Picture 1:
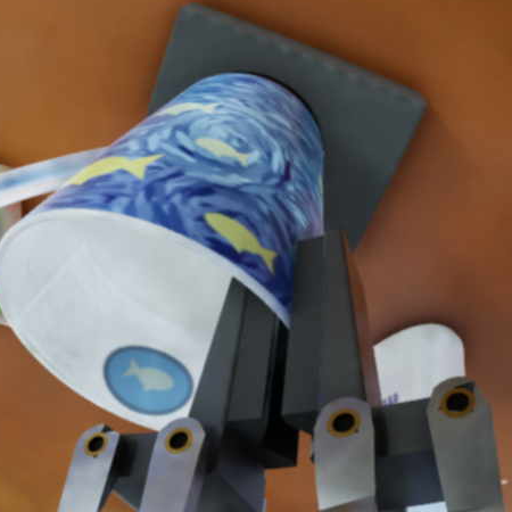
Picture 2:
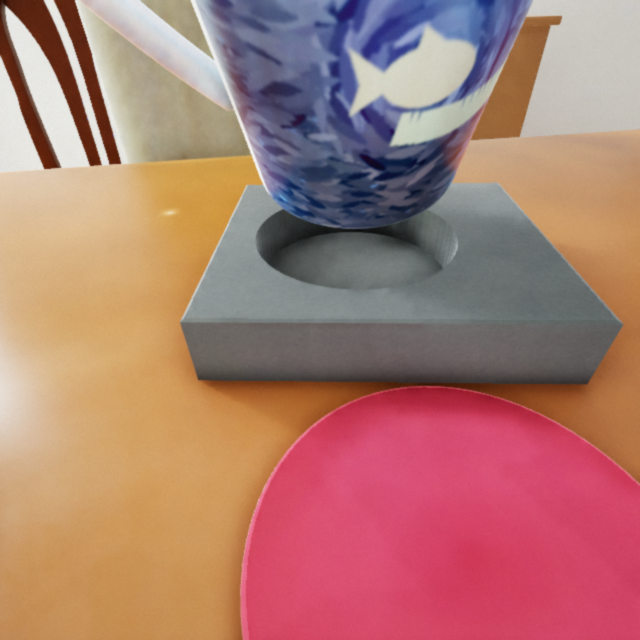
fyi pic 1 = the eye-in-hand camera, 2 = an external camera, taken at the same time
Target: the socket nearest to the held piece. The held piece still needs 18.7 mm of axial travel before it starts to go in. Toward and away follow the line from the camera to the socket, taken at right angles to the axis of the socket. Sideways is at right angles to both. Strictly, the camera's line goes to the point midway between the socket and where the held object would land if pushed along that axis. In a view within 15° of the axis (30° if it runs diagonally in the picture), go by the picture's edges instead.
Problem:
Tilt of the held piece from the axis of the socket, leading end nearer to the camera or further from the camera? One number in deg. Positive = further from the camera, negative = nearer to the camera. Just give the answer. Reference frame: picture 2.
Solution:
14
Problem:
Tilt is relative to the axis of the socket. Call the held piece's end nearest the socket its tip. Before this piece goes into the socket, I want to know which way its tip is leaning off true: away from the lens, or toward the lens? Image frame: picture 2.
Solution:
Away from the lens
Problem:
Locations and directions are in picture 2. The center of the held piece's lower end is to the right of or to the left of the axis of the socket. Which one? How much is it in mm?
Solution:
left, 1 mm
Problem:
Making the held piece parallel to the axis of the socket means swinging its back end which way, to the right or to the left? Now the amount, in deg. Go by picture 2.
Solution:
right, 1°
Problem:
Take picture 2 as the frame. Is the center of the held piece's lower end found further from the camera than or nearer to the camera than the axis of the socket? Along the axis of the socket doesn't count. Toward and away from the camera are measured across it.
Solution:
further
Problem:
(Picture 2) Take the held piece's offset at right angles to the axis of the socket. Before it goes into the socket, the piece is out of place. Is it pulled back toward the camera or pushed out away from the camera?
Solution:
Pushed out
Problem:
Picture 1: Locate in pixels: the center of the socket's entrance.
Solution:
(244, 148)
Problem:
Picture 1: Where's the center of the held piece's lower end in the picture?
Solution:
(245, 142)
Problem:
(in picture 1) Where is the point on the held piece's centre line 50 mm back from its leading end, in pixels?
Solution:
(207, 218)
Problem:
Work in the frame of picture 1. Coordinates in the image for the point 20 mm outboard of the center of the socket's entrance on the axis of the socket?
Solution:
(236, 164)
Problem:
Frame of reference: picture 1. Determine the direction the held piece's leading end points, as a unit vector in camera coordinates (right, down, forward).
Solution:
[0.23, -0.57, 0.79]
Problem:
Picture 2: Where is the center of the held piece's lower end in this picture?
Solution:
(355, 170)
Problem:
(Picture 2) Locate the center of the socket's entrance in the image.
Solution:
(354, 233)
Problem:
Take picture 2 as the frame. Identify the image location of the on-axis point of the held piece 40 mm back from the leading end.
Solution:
(358, 34)
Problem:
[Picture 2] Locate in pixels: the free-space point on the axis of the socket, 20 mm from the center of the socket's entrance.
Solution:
(357, 176)
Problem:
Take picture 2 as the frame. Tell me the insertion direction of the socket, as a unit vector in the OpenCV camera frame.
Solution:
[0.02, 0.78, 0.63]
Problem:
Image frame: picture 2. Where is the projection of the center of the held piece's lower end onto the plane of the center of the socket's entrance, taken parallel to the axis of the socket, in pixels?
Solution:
(353, 220)
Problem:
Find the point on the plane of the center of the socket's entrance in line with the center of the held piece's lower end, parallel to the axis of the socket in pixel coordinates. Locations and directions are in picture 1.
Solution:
(252, 128)
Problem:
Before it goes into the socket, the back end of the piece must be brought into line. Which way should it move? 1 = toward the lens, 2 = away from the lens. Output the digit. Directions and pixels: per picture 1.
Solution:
1
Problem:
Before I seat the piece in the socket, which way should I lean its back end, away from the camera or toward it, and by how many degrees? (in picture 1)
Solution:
Toward the camera, by 14 degrees.
